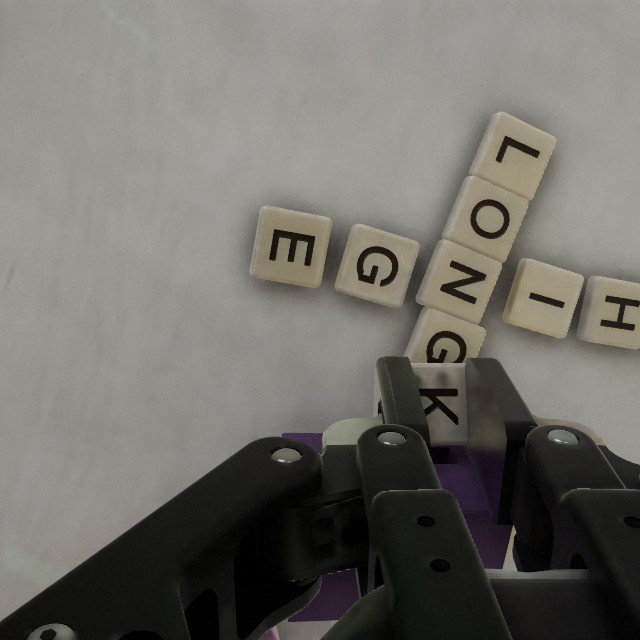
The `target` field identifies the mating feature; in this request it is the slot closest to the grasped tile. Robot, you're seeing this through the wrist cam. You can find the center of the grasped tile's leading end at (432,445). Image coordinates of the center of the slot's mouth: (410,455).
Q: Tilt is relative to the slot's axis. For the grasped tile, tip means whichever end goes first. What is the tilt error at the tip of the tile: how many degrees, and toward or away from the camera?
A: 26° toward the camera
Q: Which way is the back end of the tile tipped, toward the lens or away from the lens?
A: Away from the lens
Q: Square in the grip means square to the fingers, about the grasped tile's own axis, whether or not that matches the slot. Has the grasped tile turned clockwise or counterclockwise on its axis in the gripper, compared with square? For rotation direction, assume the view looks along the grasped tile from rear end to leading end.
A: clockwise
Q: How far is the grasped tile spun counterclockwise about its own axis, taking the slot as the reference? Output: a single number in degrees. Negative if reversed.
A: -13
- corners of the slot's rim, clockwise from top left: (362,446), (449,447), (460,464), (369,463)
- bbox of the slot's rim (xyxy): [362, 446, 460, 464]
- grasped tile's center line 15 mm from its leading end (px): (431,381)
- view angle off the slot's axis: 61°
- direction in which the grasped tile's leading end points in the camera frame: [0.00, 0.99, -0.15]
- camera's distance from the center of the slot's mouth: 17.4 cm
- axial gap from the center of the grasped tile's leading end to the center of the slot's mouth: 3 mm
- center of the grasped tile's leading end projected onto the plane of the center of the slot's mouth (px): (430,458)
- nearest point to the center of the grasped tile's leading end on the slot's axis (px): (413,442)
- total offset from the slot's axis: 5 mm
